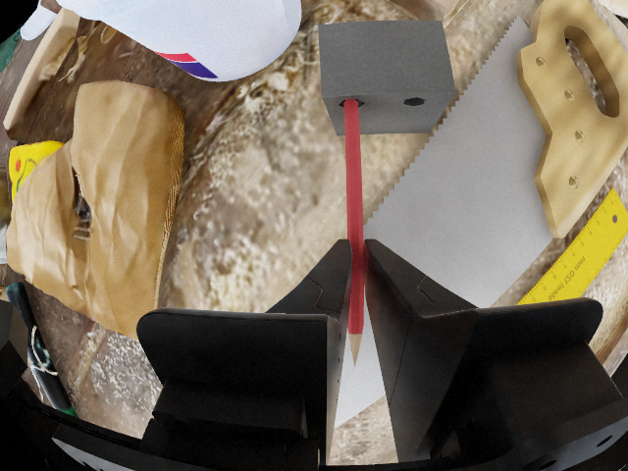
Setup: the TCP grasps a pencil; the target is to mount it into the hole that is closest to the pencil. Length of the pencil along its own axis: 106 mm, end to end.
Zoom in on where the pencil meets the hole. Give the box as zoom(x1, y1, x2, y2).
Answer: zoom(300, 70, 410, 180)
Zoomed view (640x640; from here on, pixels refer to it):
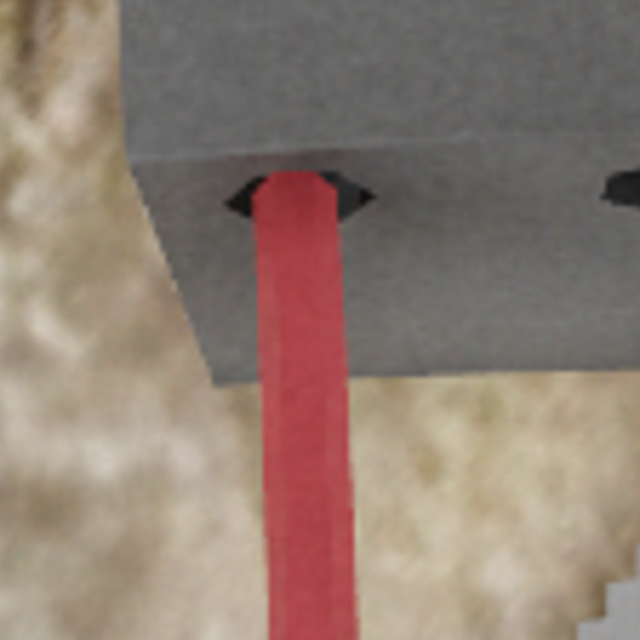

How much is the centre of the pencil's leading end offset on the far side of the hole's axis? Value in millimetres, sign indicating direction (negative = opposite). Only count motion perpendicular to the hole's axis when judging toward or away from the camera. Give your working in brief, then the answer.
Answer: Leading end at [294, 191], hole at [299, 200]
Gap along the axis ≈ 0.6 mm
Pushed straight in, it lands at [294, 184]
Its miss has a component of 16.2 px to the near side
Scale that way ≈ 4.94 px/mm
Offset = 16.2 / 4.94 = 3.3 mm
Final answer: -3.3

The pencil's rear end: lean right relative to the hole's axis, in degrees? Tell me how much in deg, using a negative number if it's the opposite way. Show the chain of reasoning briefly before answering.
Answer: Leading end at [294, 191]
30 mm back along its center line: [311, 573]
If it were straight, that would be at [318, 594]
The difference has a component of 6.2 px left
At about 14.73 px/mm, that's 6.2 / 14.73 = 0.4 mm
Its rear end leans asin(0.4 / 30) = 1° that way, so its leading end points right
Final answer: -1

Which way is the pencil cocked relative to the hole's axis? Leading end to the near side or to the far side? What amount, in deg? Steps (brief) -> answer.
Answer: If it were straight, the pencil would be seen about 68° from end-on
It's seen about 58° from end-on
Its rear end leans 68 - 58 = 10° to the near side, so its leading end points to the far side
Final answer: far side, 10°

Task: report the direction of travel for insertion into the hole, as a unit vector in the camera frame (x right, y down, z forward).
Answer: [-0.04, -1.00, -0.04]

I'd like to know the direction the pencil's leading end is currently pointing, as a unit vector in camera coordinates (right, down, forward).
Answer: [0.00, -0.99, 0.15]
